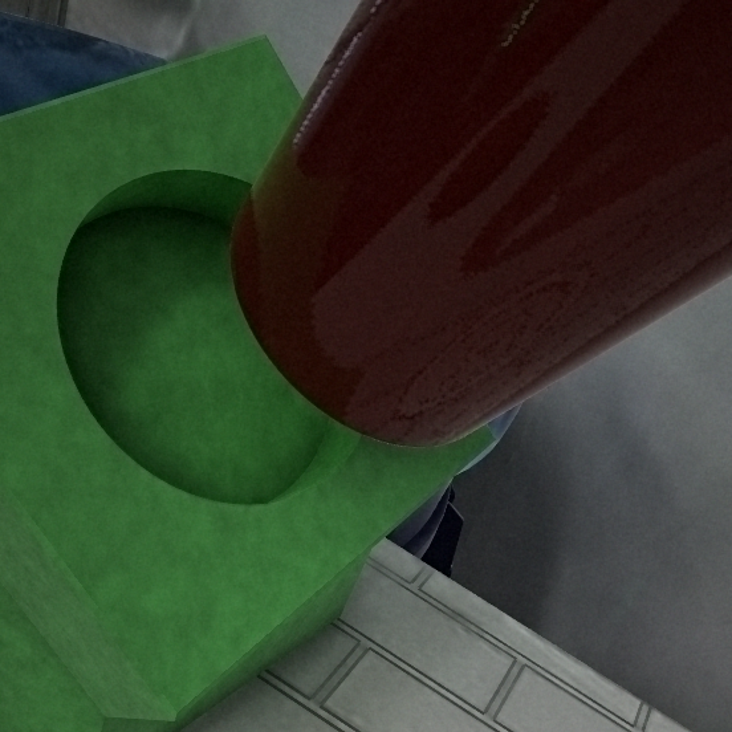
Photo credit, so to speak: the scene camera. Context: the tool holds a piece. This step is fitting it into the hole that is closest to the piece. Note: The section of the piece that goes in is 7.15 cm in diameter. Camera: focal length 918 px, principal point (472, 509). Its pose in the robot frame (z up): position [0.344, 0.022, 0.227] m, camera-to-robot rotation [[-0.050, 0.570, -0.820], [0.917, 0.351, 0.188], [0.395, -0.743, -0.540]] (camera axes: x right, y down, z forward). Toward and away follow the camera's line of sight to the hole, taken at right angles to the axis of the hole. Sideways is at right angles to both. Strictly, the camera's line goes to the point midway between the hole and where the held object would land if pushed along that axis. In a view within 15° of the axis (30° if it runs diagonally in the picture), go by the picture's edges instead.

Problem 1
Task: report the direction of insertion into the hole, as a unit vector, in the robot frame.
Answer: [-0.50, -0.41, -0.77]
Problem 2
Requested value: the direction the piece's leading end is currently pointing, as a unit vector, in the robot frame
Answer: [-0.32, -0.29, -0.90]
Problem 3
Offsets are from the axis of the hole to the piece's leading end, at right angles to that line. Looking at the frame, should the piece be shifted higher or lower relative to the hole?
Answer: Higher
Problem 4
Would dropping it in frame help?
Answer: No
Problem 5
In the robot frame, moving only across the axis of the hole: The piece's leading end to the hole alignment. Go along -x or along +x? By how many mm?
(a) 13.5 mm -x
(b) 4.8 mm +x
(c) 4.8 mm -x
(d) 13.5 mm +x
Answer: d
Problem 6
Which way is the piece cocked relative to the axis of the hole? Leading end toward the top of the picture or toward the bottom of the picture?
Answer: Down
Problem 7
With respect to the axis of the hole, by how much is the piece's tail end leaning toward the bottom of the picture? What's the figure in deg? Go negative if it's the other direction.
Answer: -12
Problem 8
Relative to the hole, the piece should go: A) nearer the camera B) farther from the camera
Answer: A
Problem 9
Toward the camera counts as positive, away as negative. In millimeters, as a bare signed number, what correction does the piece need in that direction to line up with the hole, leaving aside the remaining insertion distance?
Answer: 19.0
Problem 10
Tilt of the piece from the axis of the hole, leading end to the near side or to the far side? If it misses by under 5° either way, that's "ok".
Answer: Near side
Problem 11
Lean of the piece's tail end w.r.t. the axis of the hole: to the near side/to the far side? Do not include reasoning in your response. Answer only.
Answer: Far side
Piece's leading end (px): (373, 309)
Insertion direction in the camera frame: [-0.65, 0.15, 0.75]
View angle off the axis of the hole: 32°
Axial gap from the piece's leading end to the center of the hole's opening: 23.8 mm
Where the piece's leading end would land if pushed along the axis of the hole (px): (317, 339)
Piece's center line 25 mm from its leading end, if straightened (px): (444, 270)
